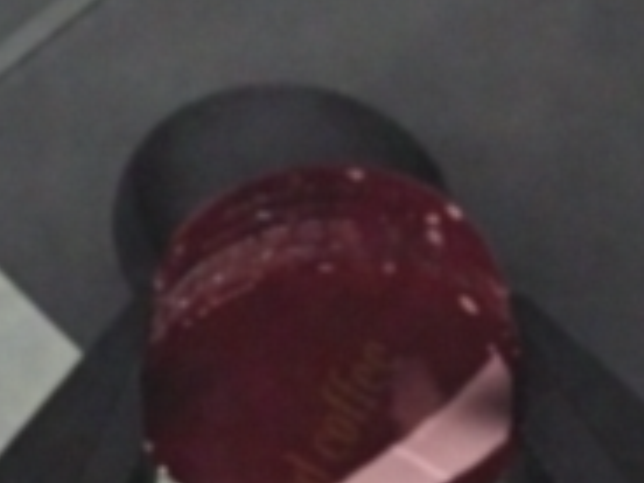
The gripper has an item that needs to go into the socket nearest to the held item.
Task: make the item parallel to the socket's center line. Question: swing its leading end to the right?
yes

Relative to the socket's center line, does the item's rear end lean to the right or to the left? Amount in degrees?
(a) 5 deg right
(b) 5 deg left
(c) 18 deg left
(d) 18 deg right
a

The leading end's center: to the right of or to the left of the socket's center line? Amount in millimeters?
right, 6 mm

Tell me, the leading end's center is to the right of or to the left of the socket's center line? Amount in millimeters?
right, 6 mm

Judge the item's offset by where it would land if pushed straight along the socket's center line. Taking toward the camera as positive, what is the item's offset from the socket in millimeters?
1 mm

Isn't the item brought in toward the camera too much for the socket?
Yes

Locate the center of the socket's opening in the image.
[282, 240]

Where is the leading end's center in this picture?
[326, 299]

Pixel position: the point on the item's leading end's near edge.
[345, 154]

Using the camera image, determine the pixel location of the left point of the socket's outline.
[111, 218]

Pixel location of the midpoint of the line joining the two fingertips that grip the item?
[327, 339]

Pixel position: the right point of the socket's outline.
[458, 262]

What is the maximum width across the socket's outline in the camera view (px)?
349 px

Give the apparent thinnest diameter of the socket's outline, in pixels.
294 px

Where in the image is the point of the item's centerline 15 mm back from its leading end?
[333, 406]

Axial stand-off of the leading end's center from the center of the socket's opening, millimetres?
11 mm

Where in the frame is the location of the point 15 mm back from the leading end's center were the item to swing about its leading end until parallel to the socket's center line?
[319, 400]

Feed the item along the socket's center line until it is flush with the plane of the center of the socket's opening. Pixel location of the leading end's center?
[331, 239]

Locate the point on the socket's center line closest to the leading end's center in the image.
[273, 300]
